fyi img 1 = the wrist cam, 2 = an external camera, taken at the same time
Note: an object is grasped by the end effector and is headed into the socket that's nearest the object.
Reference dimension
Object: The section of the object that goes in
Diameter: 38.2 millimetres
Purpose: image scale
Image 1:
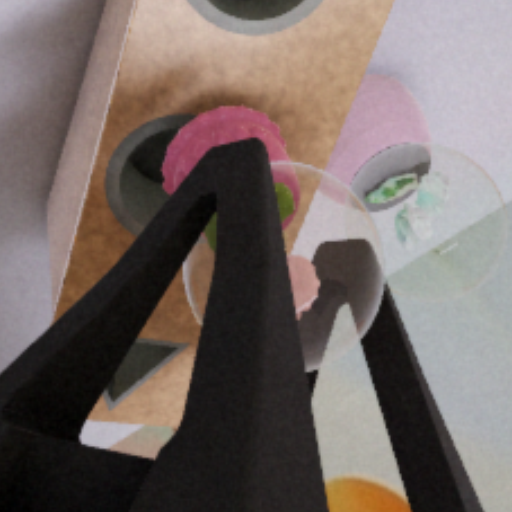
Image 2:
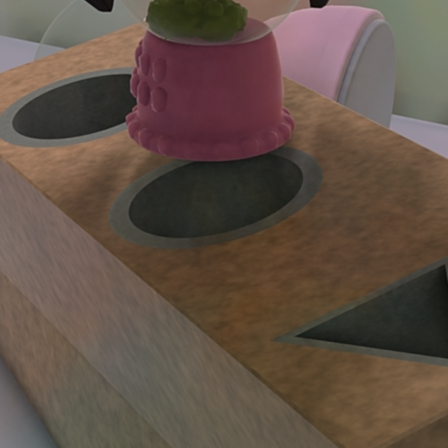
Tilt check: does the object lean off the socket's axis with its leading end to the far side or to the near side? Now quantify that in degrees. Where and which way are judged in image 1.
7° to the near side
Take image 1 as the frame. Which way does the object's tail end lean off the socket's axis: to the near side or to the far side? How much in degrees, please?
7° to the far side
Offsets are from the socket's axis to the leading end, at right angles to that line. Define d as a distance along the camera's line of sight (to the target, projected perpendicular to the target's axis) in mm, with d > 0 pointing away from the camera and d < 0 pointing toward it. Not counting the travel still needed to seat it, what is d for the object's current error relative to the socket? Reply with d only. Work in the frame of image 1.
-10
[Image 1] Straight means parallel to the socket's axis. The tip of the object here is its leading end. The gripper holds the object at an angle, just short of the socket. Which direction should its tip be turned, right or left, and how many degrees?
Right, 10 degrees
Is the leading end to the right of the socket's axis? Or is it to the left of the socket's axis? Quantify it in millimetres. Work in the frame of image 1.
13 mm right
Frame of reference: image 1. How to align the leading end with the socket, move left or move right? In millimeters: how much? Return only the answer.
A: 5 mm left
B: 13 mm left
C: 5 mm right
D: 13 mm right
B
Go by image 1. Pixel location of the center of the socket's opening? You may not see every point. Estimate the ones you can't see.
(183, 183)
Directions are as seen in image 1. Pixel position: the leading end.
(223, 159)
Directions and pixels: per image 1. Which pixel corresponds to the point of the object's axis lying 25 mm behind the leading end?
(253, 212)
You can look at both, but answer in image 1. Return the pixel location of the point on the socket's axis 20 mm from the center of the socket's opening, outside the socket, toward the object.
(186, 220)
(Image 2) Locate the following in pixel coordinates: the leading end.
(210, 133)
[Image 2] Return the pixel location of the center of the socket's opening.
(215, 193)
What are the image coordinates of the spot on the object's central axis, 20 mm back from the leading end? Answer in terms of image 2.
(209, 48)
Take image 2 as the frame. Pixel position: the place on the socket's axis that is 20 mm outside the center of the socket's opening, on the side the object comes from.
(195, 110)
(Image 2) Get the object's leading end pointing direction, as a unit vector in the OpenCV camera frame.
[-0.04, 0.91, 0.41]
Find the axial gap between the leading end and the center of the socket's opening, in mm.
7
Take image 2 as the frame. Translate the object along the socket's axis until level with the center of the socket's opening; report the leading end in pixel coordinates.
(217, 161)
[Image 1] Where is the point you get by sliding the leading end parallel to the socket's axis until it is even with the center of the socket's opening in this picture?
(220, 148)
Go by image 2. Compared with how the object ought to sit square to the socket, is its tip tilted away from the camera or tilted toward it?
Toward it
